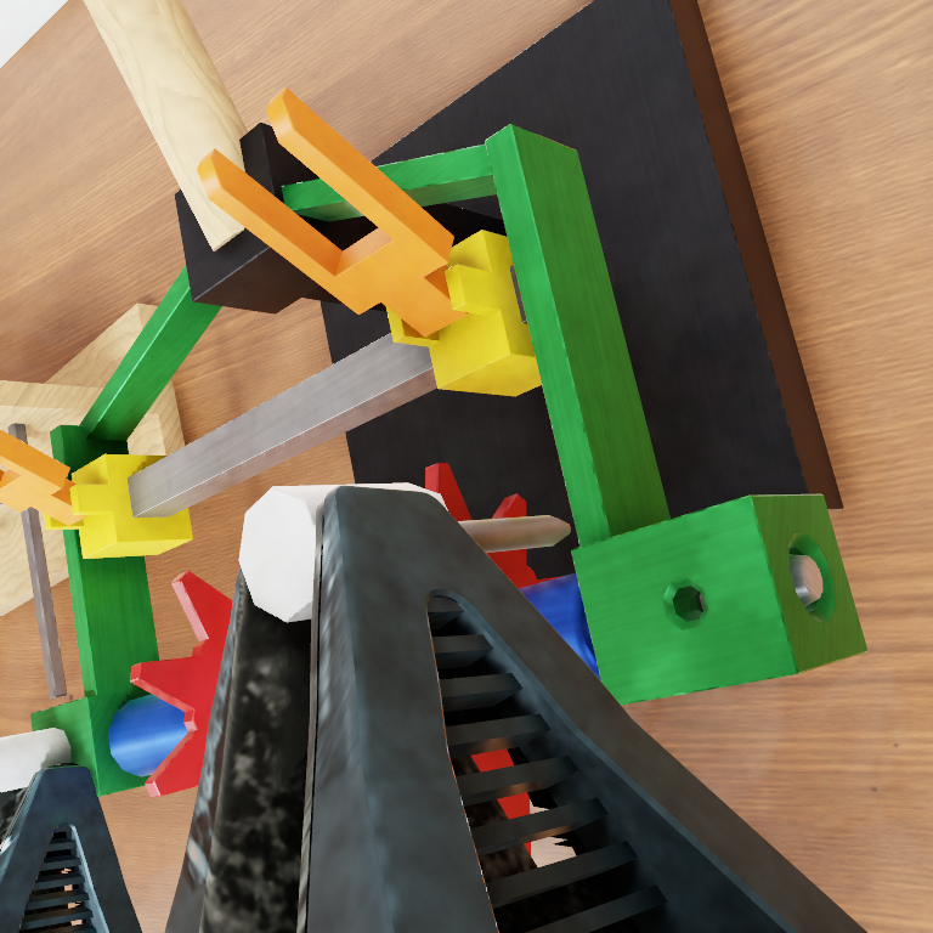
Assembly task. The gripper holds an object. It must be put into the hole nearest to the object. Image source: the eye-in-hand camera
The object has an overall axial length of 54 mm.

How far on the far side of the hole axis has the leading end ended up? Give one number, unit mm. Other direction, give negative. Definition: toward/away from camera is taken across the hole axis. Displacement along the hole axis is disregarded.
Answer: 4.0

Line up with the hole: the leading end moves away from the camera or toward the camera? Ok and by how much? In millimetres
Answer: toward, 4.0 mm

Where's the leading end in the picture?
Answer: [567, 529]

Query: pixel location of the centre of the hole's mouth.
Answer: [684, 604]

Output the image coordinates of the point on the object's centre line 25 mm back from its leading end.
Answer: [454, 538]

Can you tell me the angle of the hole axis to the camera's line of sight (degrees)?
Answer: 31°

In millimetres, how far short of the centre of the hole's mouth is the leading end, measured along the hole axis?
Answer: 24.1 mm

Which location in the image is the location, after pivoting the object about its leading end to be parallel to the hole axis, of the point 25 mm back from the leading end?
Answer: [454, 535]

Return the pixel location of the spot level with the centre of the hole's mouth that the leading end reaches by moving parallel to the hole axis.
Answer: [652, 524]

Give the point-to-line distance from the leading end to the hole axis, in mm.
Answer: 14.1 mm
